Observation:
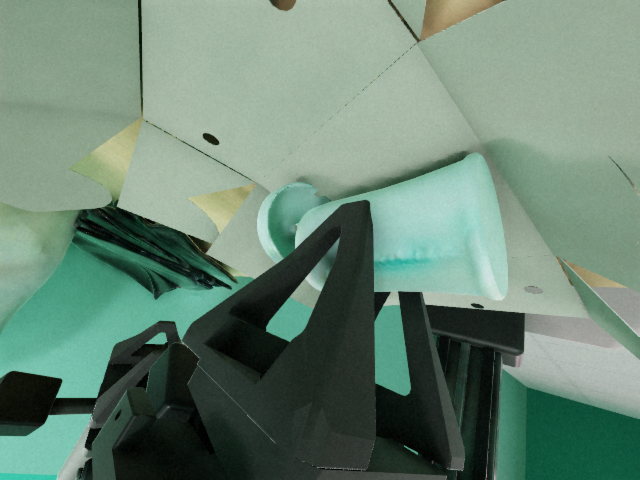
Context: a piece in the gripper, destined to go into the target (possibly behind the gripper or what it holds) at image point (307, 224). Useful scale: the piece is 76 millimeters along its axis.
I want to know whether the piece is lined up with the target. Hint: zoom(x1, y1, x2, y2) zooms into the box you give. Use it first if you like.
zoom(240, 100, 580, 440)
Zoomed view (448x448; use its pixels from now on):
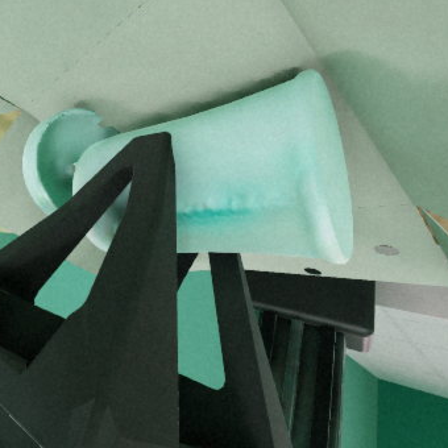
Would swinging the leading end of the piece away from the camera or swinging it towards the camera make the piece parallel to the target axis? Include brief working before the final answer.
If it were straight, the piece would be seen about 38° from end-on
It's seen about 49° from end-on
Its back end leans 49 - 38 = 11° away from the camera, so its leading end points towards the camera
Answer: Away
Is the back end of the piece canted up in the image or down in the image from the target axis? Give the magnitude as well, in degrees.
Down, 2°
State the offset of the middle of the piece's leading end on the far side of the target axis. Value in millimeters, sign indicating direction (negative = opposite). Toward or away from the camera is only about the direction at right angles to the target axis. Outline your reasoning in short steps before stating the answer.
Leading end at [114, 195], target at [88, 164]
Gap along the axis ≈ 9.8 mm
Pushed straight in, it lands at [101, 198]
Its miss has a component of 3.8 px away from the camera
Scale that way ≈ 1.86 px/mm
Offset = 3.8 / 1.86 = 2.0 mm
Answer: 2.0
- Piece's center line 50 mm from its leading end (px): [234, 178]
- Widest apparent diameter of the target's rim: 110 px
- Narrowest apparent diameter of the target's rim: 90 px
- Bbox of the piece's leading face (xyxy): [72, 140, 147, 253]
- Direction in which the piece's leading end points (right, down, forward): [-0.73, 0.13, 0.67]
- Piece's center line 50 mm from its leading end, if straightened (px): [217, 178]
